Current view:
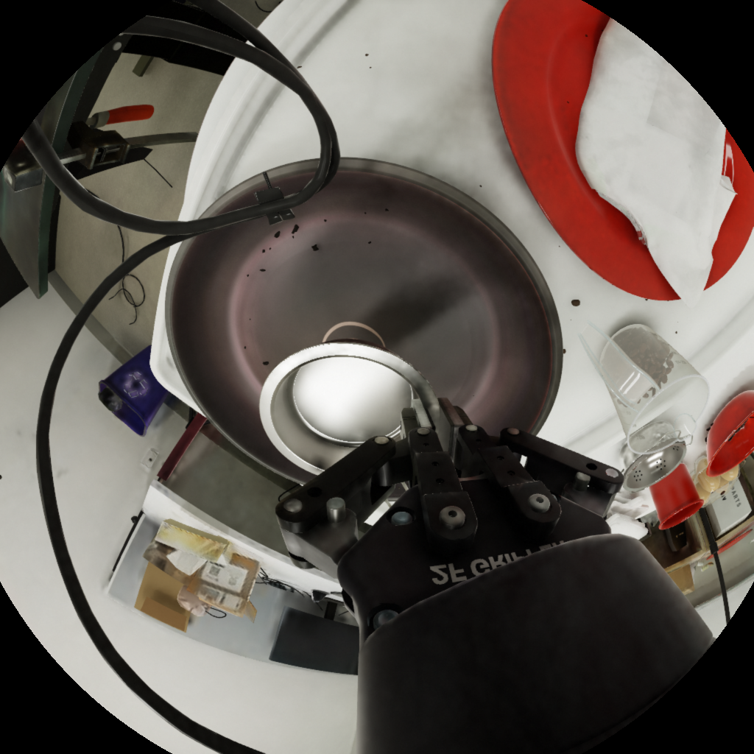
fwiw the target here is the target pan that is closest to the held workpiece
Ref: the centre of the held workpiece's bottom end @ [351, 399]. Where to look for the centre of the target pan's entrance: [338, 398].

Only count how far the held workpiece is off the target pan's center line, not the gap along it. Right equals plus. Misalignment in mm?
8.5 mm

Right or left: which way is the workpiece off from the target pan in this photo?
It's off to the right.

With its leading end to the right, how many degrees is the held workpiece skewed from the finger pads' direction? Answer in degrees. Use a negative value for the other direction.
3.3

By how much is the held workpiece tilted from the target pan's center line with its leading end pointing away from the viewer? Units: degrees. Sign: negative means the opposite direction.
8.8

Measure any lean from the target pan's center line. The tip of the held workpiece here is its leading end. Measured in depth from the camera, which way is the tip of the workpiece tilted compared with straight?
Away from the camera

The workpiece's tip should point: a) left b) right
b

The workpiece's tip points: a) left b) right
a

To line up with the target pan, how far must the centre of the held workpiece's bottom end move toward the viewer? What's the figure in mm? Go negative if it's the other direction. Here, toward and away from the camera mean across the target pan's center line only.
-24.7

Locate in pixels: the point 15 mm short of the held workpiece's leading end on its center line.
[349, 414]

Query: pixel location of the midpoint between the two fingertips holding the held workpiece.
[427, 414]

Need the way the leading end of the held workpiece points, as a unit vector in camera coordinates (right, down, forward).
[0.03, -0.54, 0.84]

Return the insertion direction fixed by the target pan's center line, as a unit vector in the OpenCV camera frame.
[0.16, -0.63, 0.76]

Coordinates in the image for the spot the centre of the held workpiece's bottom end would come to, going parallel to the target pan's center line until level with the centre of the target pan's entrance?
[358, 378]

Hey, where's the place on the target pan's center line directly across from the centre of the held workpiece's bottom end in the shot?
[331, 418]

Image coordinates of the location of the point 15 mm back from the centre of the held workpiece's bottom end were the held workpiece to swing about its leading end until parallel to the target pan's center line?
[346, 416]
